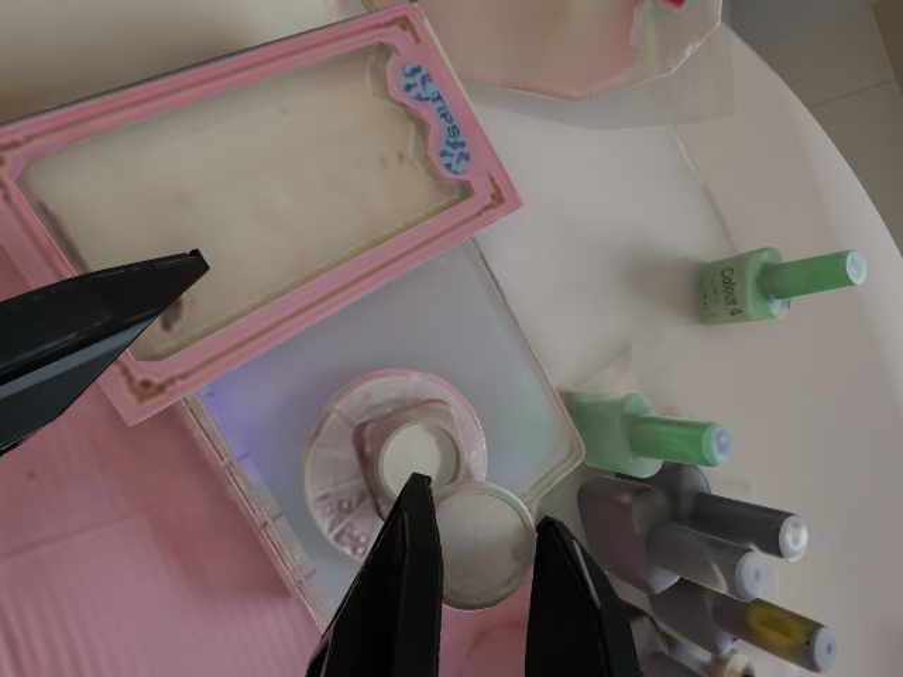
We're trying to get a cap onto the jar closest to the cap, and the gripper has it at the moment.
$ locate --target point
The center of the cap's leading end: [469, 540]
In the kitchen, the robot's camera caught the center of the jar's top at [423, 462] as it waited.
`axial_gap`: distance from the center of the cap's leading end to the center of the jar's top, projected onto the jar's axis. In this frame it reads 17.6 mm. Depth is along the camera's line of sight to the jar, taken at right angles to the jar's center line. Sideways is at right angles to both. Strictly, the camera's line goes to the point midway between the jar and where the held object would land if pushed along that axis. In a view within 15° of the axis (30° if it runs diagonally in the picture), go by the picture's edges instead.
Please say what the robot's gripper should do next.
Swing the cap's back end 4.4 degrees up in the image and 7.0 degrees farther from the camera, pivoting on its leading end. Shift the cap 12.1 mm up in the image and 13.3 mm closer to the camera. Then push it straight on.
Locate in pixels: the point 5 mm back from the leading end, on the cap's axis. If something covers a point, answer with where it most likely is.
[475, 546]
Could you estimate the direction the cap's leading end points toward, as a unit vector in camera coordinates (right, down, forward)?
[-0.27, 0.08, 0.96]
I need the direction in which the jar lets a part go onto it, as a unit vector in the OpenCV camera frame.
[-0.40, 0.08, 0.91]
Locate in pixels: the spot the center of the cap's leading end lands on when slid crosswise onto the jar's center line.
[448, 472]
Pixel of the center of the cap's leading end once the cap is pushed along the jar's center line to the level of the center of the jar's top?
[442, 522]
